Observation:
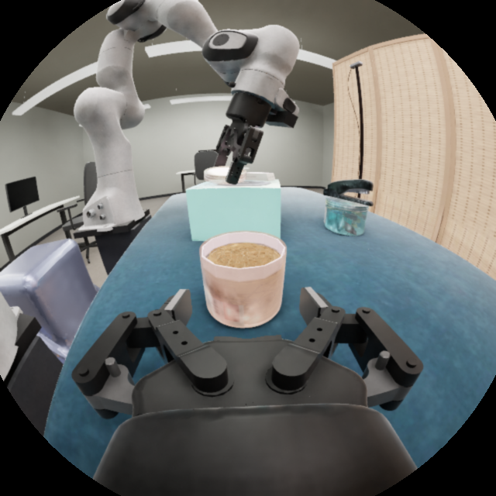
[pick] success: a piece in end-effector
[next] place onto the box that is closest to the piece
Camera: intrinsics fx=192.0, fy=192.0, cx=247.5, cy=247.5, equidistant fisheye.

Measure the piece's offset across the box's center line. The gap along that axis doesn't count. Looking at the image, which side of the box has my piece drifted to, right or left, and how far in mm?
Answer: Left, 28 mm

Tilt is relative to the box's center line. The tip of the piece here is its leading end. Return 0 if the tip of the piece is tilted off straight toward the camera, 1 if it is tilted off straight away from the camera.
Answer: 1

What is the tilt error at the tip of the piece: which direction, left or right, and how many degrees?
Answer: Left, 3°

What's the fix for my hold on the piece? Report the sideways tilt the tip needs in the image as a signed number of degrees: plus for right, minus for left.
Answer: 3°
